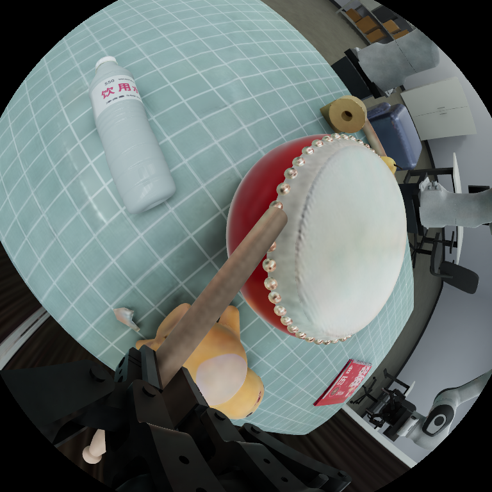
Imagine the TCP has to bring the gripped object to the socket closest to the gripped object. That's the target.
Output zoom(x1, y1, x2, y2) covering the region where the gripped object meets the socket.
zoom(170, 90, 380, 300)
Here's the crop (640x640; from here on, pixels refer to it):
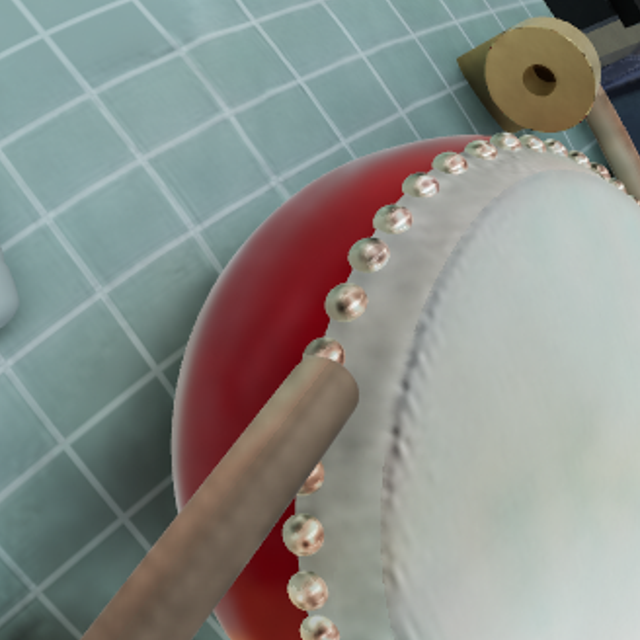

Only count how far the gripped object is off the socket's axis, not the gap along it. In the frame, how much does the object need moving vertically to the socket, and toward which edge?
5 mm, toward the top edge

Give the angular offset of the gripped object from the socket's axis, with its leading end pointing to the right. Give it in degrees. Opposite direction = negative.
1

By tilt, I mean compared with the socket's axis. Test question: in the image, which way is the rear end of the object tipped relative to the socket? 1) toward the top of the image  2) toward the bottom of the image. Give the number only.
2

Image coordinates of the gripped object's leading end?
(334, 375)

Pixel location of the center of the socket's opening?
(539, 80)

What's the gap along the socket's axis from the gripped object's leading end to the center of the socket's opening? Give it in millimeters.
Hard to tell from this far: about 225 to 259 mm. A closer look would settle it.

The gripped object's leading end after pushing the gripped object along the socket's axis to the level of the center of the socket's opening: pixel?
(538, 88)

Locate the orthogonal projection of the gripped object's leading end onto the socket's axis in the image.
(334, 360)
